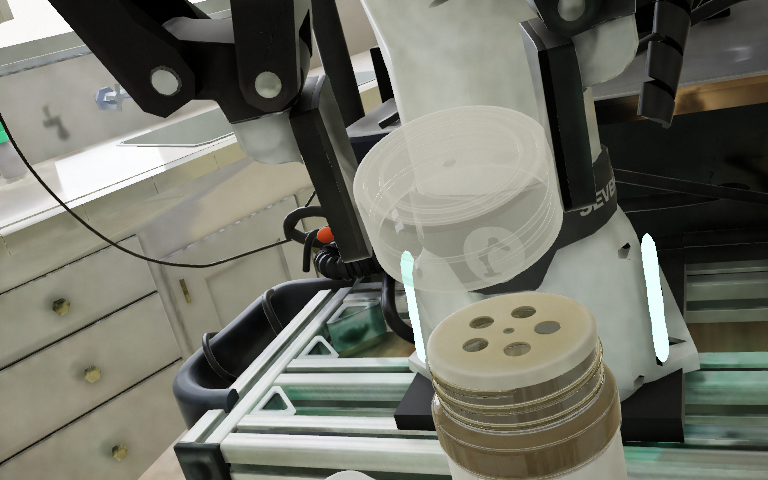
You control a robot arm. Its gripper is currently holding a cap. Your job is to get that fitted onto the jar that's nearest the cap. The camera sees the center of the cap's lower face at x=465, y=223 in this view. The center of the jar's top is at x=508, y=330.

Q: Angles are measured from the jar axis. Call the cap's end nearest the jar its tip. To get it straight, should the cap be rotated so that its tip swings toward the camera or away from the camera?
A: Toward the camera
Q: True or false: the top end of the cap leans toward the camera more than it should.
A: True
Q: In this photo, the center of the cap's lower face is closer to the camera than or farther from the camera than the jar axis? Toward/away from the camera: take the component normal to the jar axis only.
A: Farther
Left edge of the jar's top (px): x=425, y=346
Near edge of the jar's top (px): x=519, y=375
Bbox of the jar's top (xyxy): [426, 290, 596, 377]
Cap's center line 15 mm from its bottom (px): x=451, y=171
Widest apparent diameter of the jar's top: 171 px
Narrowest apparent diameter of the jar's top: 82 px
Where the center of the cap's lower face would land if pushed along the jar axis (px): x=487, y=320
